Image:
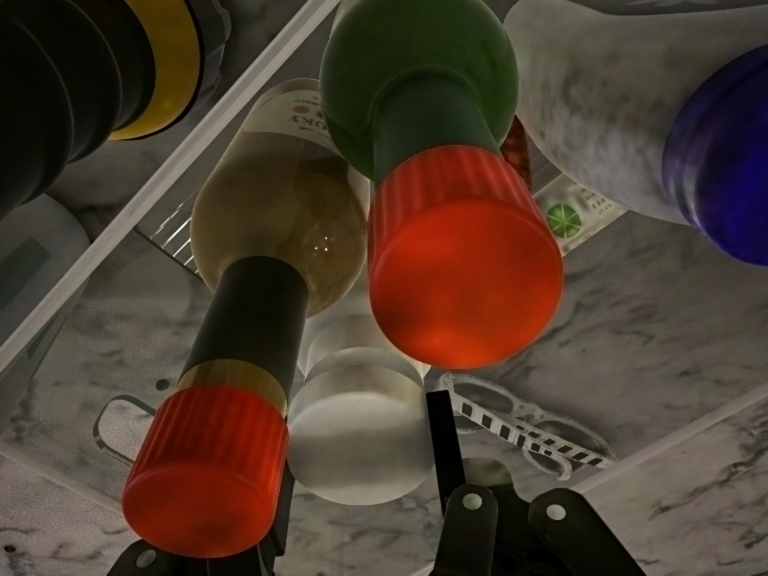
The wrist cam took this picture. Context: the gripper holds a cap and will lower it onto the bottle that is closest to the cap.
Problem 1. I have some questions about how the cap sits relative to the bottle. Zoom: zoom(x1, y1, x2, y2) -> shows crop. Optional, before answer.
zoom(240, 250, 480, 490)
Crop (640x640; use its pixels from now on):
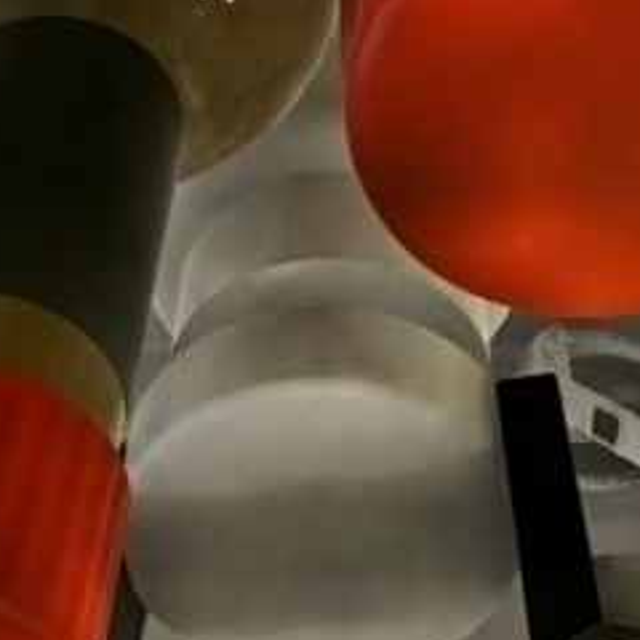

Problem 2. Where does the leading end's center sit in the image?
[323, 460]

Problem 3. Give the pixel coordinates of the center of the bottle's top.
[330, 385]

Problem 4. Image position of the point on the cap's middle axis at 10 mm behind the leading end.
[322, 520]

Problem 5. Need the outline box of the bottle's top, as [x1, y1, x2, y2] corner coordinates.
[168, 259, 492, 498]

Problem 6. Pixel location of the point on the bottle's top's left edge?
[166, 383]

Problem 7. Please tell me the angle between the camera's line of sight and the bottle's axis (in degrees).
43°

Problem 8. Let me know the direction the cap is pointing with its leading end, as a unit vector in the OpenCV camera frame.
[-0.02, -0.48, 0.88]

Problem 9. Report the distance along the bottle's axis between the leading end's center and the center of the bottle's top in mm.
10.3 mm

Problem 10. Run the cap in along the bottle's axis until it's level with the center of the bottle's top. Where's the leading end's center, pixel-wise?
[325, 399]

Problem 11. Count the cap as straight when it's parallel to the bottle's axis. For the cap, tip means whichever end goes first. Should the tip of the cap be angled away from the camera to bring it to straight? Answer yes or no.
no

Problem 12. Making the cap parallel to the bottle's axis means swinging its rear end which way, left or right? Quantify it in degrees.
0°

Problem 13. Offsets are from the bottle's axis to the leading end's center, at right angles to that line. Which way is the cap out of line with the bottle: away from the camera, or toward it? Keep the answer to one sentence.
It is out of line away from the camera.

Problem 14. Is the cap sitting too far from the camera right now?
Yes

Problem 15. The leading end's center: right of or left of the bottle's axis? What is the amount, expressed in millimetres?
Left, 0.6 mm

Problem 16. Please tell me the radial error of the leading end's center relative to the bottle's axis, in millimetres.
2.5 mm
